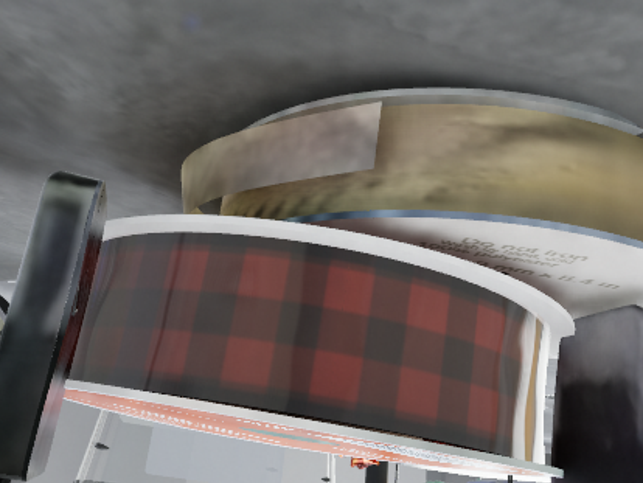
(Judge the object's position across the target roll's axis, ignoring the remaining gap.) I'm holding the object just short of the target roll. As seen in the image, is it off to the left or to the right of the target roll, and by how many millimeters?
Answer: To the left, 12 mm
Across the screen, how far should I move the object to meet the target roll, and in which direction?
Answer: 12 mm to the right
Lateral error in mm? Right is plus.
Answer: -12 mm
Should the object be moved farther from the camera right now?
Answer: No
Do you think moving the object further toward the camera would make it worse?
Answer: No
